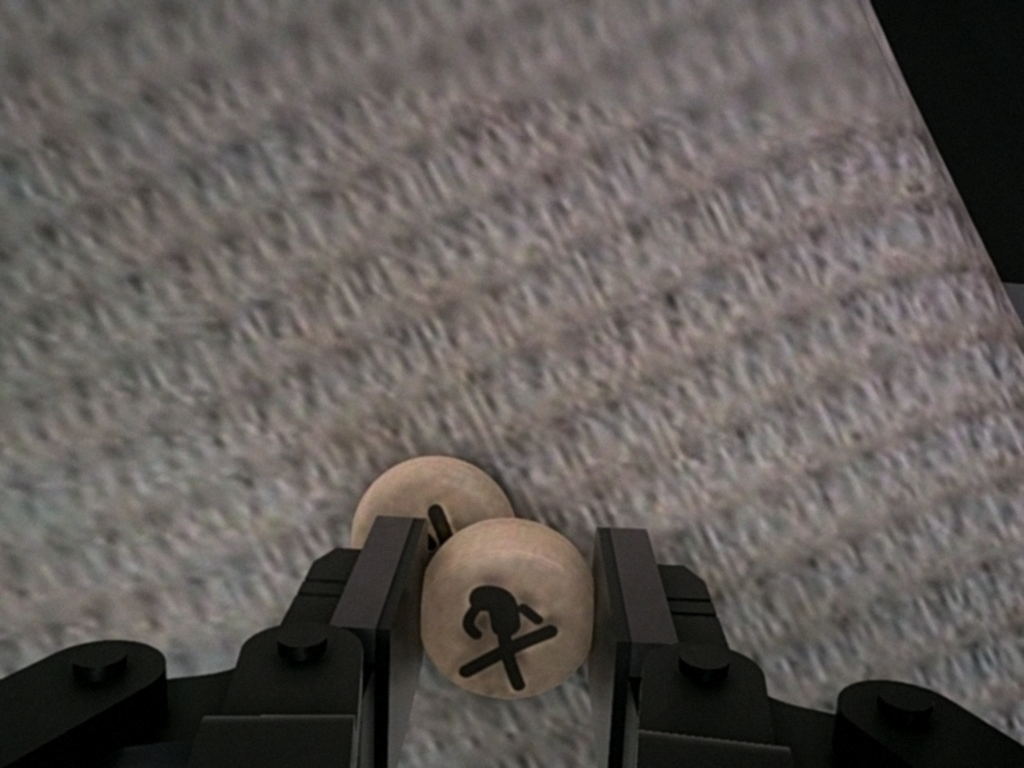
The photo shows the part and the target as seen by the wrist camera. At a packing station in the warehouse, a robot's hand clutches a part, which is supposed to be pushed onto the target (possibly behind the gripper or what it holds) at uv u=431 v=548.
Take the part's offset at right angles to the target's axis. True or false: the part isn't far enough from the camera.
False
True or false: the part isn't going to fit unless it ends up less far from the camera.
True
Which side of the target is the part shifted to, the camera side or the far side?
The far side, 2 mm.
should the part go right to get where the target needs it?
no
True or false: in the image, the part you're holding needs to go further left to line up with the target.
True
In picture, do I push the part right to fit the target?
No
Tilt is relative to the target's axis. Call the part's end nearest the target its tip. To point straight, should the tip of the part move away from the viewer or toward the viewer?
away
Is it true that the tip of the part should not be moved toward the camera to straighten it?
Yes
